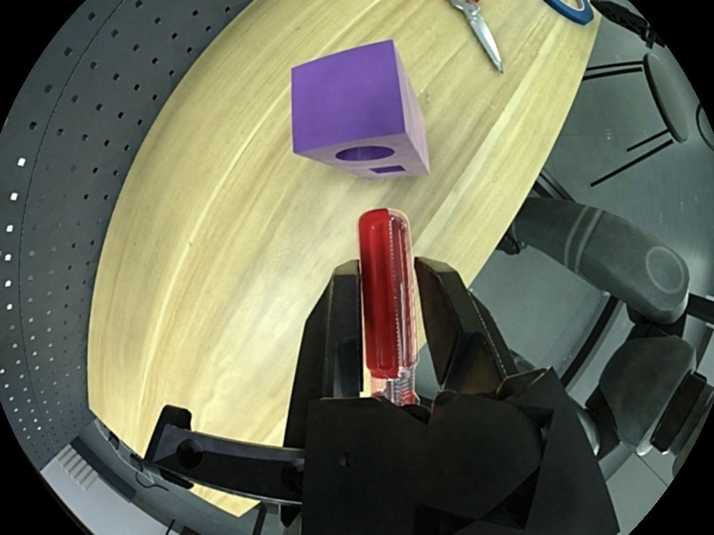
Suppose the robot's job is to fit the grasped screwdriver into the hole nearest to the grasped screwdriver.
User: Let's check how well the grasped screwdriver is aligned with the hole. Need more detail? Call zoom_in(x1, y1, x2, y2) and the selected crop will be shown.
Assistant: zoom_in(210, 60, 550, 400)
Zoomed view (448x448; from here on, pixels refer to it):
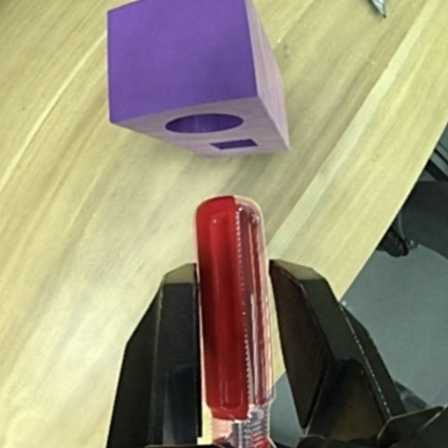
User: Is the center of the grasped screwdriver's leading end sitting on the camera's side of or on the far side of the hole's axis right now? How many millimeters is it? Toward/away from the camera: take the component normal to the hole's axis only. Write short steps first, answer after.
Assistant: Leading end at (225, 202), hole at (204, 124)
Gap along the axis ≈ 24.7 mm
Pushed straight in, it lands at (220, 126)
Its miss has a component of 3.5 px away from the camera
Scale that way ≈ 0.76 px/mm
Offset = 3.5 / 0.76 = 4.6 mm
=> 4.6 mm to the far side
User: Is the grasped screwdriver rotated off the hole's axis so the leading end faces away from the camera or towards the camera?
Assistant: away
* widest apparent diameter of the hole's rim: 79 px
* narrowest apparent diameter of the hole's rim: 19 px
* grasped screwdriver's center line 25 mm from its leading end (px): (231, 280)
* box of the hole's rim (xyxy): [164, 113, 244, 133]
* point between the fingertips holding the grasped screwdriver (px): (229, 268)
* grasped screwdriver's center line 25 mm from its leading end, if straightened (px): (230, 279)
